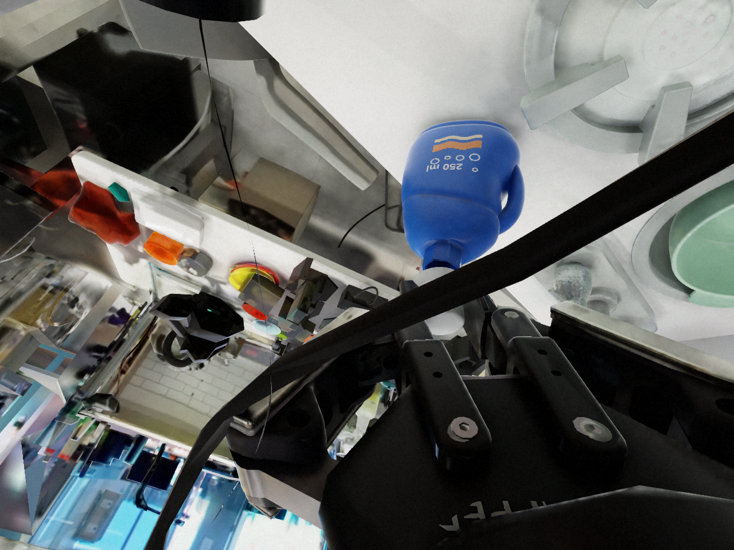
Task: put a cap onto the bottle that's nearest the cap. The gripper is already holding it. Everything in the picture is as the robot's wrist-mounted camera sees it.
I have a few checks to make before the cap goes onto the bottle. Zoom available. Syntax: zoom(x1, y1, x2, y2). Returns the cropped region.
zoom(380, 230, 490, 340)
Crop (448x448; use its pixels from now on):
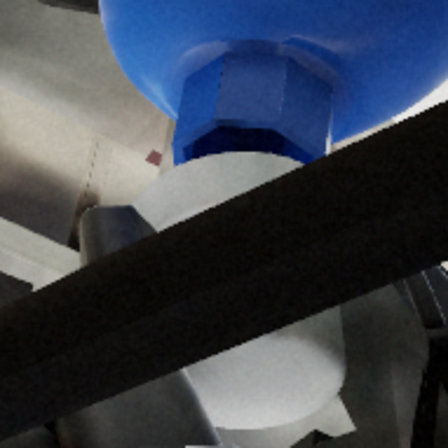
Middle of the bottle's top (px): (248, 168)
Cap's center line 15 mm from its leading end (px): (248, 322)
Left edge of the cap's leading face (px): (124, 222)
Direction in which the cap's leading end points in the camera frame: [0.00, -0.76, 0.65]
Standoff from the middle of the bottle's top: 11.2 mm
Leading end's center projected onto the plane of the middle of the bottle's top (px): (243, 147)
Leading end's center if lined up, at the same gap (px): (237, 240)
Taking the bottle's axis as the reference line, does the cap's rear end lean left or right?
Right
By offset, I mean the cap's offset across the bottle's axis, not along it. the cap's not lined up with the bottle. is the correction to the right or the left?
to the right
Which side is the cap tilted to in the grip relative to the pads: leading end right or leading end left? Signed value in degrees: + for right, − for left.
0.7
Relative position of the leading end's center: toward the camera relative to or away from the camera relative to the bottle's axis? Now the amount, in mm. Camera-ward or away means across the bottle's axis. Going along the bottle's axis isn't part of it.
4.0 mm toward
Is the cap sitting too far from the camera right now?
No
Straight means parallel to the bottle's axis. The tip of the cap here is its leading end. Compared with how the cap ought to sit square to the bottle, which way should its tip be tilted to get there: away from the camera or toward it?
Toward it
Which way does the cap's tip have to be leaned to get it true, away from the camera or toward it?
Toward
